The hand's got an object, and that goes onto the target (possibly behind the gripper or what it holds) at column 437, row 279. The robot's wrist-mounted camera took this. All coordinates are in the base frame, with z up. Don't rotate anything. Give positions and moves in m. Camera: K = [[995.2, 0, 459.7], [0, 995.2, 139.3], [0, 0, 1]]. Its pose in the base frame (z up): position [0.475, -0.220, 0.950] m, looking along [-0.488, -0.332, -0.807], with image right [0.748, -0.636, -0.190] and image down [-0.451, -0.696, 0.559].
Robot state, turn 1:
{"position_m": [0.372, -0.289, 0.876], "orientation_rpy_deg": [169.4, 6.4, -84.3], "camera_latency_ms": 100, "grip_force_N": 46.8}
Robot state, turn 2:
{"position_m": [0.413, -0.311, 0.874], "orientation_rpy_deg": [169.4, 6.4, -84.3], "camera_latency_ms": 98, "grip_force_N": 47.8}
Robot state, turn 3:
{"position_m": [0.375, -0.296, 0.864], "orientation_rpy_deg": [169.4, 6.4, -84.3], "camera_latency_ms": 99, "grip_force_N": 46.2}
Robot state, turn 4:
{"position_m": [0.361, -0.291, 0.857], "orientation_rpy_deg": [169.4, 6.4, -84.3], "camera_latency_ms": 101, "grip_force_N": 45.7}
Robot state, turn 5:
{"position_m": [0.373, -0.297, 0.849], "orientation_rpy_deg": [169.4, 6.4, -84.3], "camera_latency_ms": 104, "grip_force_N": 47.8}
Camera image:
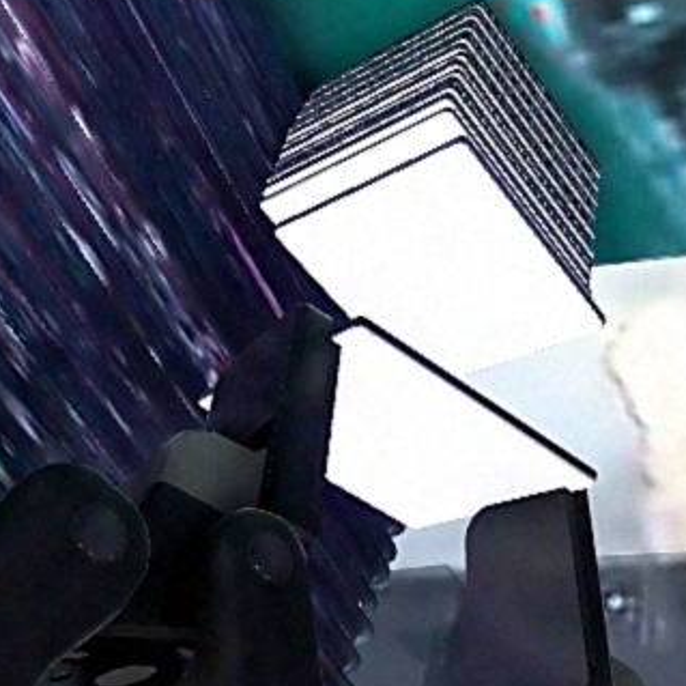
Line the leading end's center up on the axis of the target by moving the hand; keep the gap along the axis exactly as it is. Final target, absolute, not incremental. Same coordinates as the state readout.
[0.373, -0.297, 0.849]
